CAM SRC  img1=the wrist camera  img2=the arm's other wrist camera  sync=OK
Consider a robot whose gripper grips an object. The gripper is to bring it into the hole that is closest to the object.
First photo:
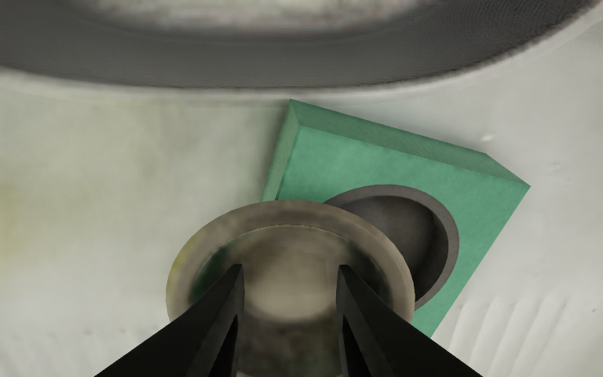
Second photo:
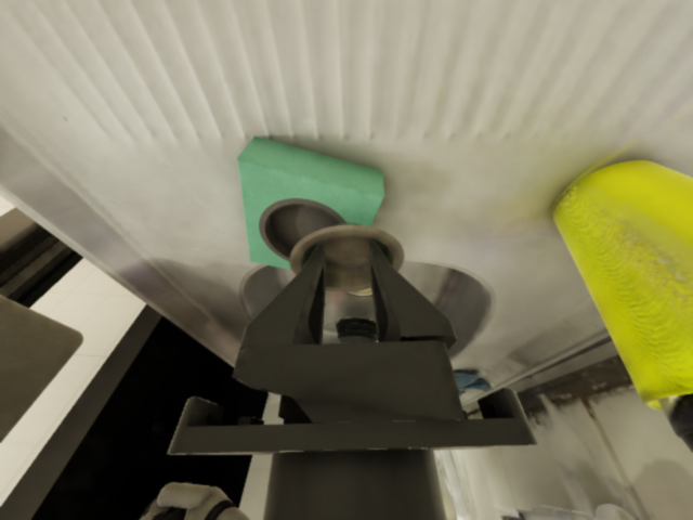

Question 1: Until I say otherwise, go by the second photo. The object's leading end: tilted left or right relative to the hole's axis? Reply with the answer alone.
left
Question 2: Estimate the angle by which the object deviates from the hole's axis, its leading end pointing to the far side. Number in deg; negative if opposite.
-3
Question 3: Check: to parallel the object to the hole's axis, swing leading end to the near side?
no
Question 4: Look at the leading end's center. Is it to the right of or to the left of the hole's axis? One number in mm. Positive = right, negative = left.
26.8
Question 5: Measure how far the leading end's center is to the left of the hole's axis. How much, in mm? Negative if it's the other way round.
-26.8
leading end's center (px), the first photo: (292, 274)
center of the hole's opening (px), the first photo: (370, 264)
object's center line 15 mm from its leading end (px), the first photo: (290, 306)
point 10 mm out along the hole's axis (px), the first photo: (379, 285)
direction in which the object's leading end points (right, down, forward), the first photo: [0.00, -0.41, 0.91]
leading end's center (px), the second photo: (346, 243)
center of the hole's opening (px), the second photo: (306, 237)
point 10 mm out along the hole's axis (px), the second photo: (303, 248)
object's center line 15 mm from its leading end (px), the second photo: (347, 262)
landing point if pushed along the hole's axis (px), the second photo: (346, 240)
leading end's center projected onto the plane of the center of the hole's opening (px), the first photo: (291, 266)
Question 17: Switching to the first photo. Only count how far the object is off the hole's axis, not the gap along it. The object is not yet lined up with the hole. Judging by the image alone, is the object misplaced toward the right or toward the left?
Toward the left
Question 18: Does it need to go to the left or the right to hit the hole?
right
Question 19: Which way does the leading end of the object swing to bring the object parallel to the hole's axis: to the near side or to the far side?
near side
